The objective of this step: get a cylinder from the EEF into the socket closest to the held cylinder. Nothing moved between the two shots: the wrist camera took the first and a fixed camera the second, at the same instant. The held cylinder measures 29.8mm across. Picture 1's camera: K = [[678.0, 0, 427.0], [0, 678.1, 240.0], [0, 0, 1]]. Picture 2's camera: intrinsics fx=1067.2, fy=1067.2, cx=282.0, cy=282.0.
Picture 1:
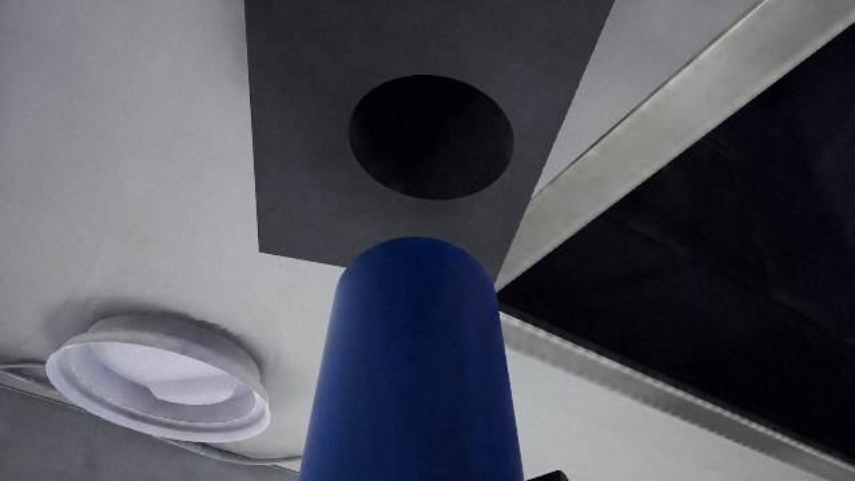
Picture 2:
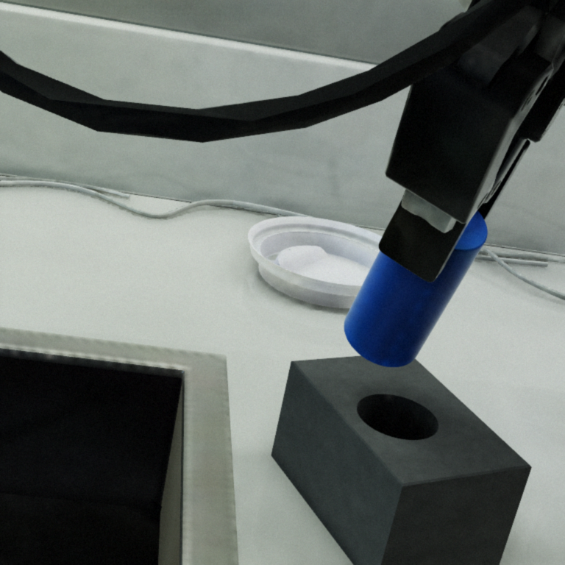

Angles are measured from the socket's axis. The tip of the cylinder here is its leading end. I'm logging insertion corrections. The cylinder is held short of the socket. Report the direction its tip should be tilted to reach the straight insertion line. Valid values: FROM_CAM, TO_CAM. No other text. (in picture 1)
TO_CAM
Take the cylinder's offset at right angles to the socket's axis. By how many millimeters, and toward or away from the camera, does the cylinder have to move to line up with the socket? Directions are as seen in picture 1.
17.9 mm toward the camera.
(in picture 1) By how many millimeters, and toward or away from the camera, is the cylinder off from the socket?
17.9 mm away from the camera.
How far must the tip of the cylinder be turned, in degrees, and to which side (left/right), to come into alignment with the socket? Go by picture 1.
4 degrees, right
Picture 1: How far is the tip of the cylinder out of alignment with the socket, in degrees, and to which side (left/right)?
4 degrees, left
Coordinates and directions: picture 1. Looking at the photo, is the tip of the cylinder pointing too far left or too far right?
It's pointing too far left.
